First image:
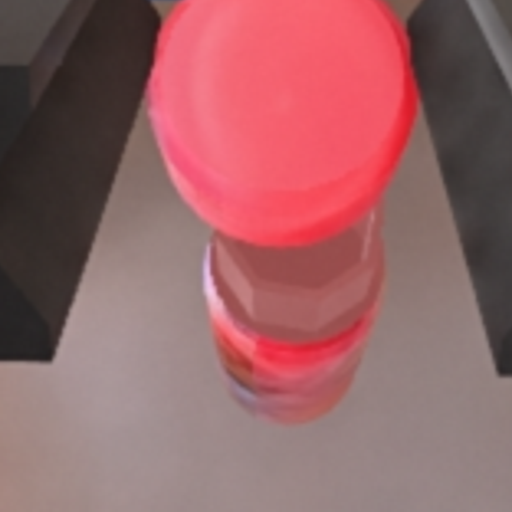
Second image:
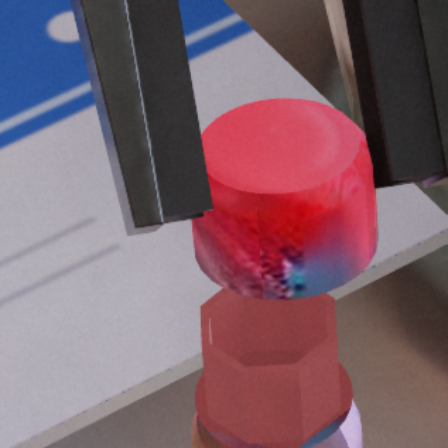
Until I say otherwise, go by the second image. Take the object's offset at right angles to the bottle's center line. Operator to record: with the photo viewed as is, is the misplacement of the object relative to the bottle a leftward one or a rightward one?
Rightward

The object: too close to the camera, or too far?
Too close

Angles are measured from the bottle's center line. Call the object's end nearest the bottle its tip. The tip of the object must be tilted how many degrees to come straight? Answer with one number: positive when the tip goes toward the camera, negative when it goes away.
-7°
